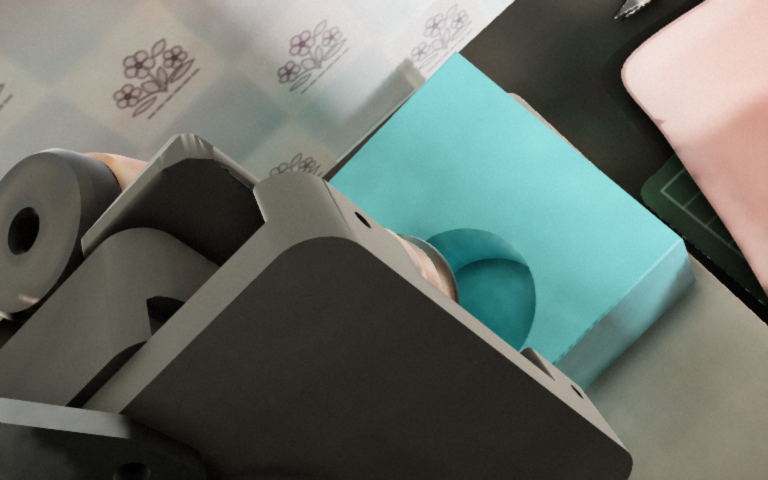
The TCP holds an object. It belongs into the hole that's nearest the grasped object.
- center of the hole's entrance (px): (455, 306)
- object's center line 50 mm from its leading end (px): (285, 289)
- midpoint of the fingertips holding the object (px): (137, 218)
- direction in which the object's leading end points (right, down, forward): [0.54, 0.19, 0.82]
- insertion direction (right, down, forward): [0.40, 0.30, 0.87]
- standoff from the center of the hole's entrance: 7 mm
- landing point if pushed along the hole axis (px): (401, 319)
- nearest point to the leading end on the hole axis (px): (447, 300)

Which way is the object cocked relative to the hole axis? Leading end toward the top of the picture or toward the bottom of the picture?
up

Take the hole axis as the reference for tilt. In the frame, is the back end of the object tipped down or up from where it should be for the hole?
down

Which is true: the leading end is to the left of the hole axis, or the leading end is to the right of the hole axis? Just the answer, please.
left

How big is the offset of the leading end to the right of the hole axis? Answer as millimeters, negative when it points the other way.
-17

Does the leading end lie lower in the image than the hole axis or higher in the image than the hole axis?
lower

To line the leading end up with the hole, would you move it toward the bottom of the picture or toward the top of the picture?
up

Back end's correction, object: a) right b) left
a
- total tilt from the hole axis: 10 deg
